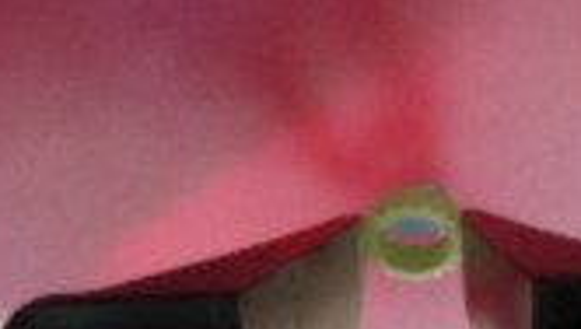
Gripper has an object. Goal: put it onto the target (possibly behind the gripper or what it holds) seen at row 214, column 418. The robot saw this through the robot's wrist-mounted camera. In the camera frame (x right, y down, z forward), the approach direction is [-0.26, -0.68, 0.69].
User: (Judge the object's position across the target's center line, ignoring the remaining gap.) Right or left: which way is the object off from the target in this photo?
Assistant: It's off to the left.
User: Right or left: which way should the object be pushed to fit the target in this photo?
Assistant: It should be pushed to the right.
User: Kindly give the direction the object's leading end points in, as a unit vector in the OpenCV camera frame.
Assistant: [-0.02, -0.67, 0.75]
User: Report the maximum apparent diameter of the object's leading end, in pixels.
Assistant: 100
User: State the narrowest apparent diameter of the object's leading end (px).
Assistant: 75
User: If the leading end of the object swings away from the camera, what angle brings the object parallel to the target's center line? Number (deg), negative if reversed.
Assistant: -5
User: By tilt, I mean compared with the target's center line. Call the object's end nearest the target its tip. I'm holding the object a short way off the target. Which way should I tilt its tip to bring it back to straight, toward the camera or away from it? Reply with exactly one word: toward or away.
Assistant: toward
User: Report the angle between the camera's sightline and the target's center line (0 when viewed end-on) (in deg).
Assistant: 44
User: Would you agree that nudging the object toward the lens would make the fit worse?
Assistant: Yes
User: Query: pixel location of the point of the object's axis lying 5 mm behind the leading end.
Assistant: [414, 239]
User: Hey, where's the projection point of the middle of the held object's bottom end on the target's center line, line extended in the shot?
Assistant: [423, 227]
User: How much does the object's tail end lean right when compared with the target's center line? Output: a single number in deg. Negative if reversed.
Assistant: -13
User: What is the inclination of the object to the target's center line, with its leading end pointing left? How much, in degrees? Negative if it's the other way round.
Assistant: -13
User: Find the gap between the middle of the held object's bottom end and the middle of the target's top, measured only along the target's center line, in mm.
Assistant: 4.0
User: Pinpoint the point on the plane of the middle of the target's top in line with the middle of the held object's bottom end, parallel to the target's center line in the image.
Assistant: [410, 210]
